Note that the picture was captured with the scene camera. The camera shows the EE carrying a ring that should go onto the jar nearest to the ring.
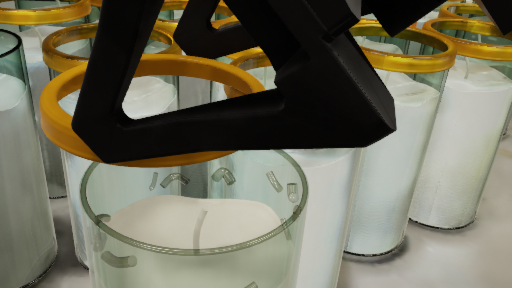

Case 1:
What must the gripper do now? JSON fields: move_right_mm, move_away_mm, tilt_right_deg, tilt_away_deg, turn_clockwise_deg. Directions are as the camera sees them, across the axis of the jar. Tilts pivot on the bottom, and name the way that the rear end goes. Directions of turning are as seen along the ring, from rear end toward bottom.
{"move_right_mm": 11.9, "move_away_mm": -27.7, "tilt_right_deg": 0, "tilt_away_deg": -1, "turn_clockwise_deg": 0}

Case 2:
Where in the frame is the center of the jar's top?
[197, 176]

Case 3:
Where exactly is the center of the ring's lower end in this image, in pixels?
[159, 112]

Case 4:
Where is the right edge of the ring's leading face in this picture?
[266, 111]

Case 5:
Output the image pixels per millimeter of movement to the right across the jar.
3.2

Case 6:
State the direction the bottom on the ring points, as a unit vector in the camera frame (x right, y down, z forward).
[-0.06, 0.88, 0.47]

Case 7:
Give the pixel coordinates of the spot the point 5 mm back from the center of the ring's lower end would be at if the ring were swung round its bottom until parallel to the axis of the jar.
[159, 98]

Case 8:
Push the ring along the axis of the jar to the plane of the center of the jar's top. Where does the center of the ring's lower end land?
[160, 135]

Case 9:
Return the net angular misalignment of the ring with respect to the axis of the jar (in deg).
1°
